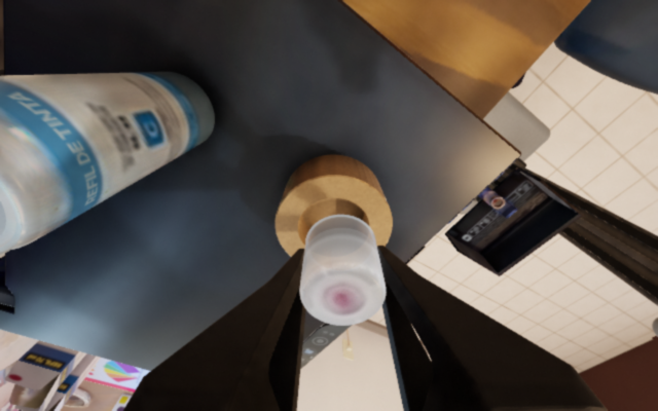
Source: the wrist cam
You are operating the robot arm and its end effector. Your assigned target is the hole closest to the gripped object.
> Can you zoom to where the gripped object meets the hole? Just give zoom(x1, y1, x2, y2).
zoom(260, 180, 420, 340)
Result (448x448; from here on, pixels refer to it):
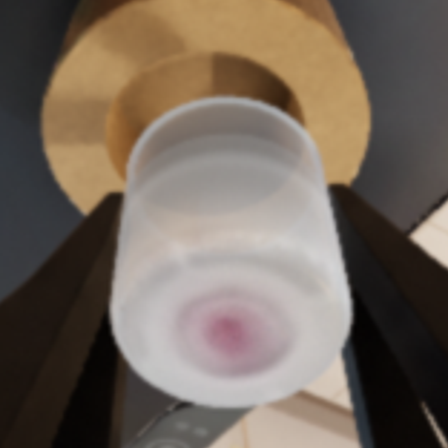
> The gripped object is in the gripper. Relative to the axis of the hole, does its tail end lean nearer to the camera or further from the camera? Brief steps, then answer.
If it were straight, the gripped object would be seen about 39° from end-on
It's seen about 35° from end-on
Its tail end leans 39 - 35 = 4° nearer to the camera, so its leading end points further from the camera
So: nearer
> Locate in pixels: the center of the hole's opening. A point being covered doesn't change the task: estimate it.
(205, 139)
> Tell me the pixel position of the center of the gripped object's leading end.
(224, 182)
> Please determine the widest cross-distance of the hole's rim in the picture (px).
200 px
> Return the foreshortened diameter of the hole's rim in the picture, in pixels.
163 px
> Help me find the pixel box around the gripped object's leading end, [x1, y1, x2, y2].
[126, 95, 323, 258]
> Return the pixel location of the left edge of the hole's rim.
(105, 143)
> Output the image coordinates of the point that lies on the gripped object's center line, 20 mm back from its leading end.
(228, 257)
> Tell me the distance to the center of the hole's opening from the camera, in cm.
13.4 cm
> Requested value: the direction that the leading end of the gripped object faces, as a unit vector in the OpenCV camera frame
[0.02, -0.44, 0.90]
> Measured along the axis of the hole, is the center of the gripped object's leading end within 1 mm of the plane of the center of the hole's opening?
no
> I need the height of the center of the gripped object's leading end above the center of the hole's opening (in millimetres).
12.8 mm
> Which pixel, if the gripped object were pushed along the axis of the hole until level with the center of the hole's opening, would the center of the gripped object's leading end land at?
(221, 140)
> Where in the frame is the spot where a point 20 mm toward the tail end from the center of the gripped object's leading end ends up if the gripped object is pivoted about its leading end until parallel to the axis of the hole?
(229, 264)
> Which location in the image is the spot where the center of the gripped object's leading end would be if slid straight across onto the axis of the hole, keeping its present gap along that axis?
(206, 180)
